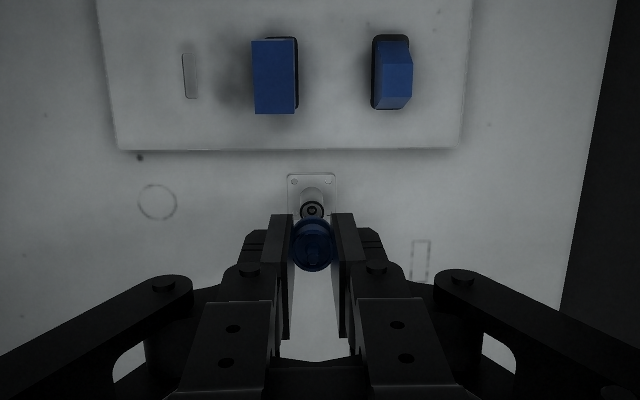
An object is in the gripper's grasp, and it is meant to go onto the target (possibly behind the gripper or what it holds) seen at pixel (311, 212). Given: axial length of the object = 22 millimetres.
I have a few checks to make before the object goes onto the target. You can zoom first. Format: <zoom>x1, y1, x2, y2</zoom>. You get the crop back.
<zoom>260, 180, 380, 300</zoom>
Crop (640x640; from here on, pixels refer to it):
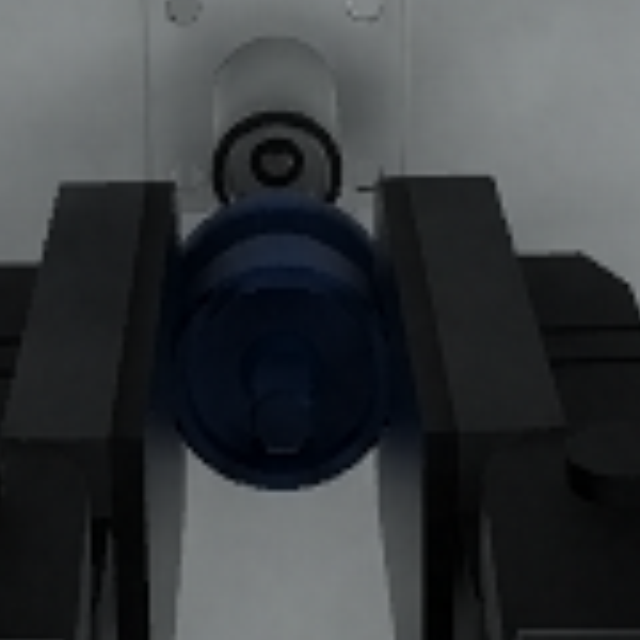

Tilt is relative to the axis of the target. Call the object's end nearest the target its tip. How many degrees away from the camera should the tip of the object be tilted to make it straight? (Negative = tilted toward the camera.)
-8.0°

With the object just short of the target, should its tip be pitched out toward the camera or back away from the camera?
Out toward the camera

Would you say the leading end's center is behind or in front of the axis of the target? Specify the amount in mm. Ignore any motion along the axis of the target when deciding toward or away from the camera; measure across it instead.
5 mm behind

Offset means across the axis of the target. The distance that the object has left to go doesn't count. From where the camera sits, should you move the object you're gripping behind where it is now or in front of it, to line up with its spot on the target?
In front

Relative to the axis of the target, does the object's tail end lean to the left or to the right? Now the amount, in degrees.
0.2° left
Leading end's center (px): x=279, y=304
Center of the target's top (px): x=277, y=175
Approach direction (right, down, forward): [-0.02, -0.34, 0.94]
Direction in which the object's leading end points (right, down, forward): [-0.02, -0.21, 0.98]
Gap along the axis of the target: 8 mm
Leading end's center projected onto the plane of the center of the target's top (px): x=277, y=253
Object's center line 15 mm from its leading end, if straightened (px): x=281, y=414
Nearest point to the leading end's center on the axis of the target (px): x=278, y=223
